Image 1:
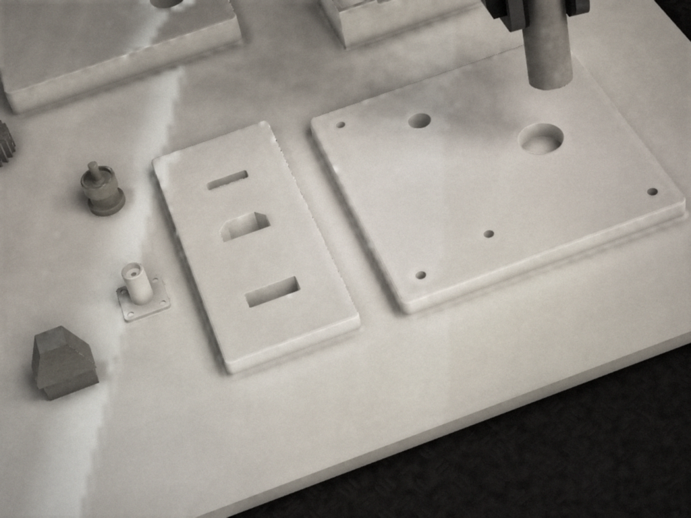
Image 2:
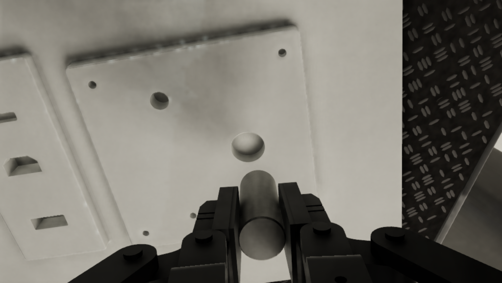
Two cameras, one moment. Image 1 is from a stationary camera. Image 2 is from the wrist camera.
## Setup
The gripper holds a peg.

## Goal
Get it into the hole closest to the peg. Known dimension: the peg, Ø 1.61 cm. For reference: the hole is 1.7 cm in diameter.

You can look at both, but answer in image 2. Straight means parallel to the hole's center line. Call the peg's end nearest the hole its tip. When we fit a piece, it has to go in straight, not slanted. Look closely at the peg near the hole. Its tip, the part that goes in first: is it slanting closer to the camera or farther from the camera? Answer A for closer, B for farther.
B
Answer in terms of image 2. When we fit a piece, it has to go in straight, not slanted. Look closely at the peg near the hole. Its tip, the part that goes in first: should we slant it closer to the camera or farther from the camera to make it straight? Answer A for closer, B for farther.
A
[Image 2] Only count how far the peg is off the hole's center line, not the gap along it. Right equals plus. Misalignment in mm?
4.4 mm
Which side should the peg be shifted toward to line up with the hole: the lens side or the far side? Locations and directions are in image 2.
the lens side
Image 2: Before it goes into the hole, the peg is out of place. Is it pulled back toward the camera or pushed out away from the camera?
Pushed out
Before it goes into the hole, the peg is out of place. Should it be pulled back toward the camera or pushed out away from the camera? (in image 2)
Pulled back
